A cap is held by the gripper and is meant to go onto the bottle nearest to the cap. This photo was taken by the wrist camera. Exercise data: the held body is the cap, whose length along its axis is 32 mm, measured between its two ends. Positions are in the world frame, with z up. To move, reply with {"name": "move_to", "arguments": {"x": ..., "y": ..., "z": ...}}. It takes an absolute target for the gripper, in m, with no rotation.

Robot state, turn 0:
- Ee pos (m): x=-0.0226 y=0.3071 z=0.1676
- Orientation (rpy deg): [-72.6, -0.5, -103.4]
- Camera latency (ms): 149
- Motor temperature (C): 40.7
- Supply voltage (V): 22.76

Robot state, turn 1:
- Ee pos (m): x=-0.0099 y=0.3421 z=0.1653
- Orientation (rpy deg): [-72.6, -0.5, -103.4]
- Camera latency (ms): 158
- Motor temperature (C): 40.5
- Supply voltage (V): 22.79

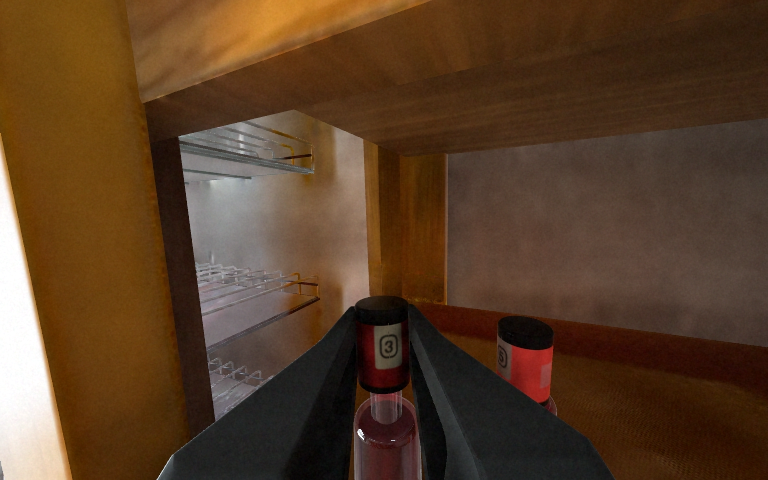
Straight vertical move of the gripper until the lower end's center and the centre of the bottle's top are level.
{"name": "move_to", "arguments": {"x": -0.0099, "y": 0.3421, "z": 0.1614}}
